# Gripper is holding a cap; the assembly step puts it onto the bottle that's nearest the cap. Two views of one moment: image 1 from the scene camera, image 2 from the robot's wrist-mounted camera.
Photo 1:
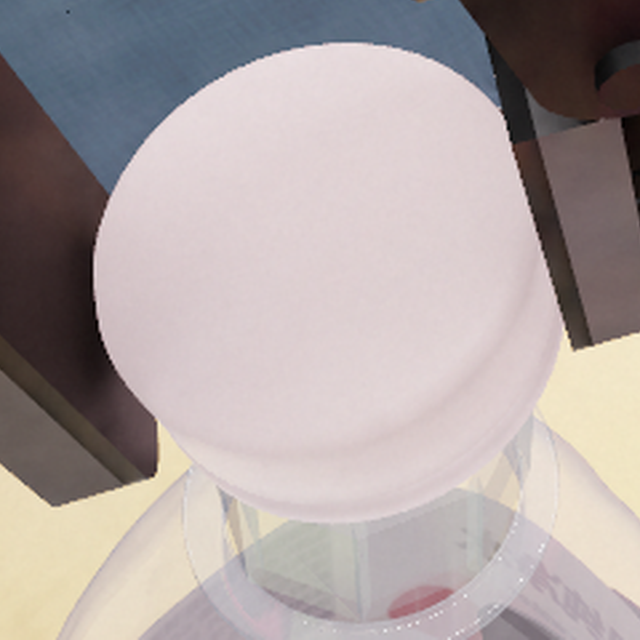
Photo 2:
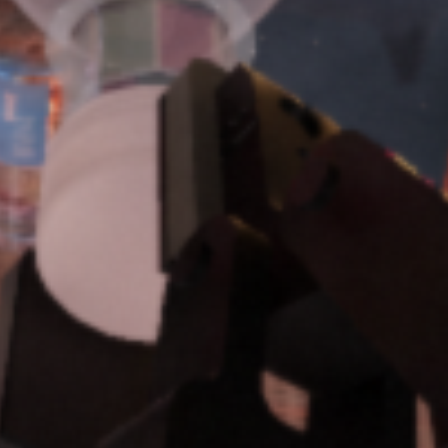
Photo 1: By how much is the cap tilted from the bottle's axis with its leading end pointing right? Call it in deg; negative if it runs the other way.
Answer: 11
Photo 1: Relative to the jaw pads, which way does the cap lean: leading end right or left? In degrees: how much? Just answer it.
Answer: 0 deg
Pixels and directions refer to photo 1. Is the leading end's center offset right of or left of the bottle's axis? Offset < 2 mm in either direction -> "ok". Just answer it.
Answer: ok
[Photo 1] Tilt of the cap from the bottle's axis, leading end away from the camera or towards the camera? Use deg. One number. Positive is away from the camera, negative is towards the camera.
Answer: 12
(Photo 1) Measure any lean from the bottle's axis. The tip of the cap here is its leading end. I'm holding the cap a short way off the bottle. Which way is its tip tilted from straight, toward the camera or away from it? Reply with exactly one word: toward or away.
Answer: away
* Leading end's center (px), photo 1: x=362, y=317
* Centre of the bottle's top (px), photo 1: x=369, y=388
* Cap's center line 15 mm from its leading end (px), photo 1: x=319, y=241
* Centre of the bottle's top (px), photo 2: x=153, y=126
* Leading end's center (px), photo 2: x=156, y=179
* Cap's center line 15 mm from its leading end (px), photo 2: x=155, y=248
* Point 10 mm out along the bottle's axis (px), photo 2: x=154, y=181
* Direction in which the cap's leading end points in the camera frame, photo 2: [0.04, -0.58, 0.81]
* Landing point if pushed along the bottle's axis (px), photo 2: x=155, y=125
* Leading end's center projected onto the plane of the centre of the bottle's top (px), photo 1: x=365, y=387
